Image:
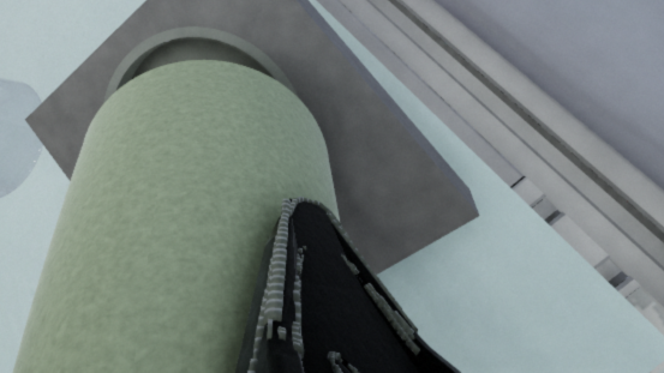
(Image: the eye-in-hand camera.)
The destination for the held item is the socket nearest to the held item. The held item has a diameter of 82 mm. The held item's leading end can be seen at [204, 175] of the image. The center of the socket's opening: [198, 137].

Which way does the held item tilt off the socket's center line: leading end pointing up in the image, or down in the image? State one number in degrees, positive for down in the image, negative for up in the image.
-9.2
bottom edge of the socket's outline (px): [199, 231]
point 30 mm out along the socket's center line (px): [166, 165]
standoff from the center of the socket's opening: 34.2 mm
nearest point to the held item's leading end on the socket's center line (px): [161, 170]
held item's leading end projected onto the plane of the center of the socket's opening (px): [235, 140]
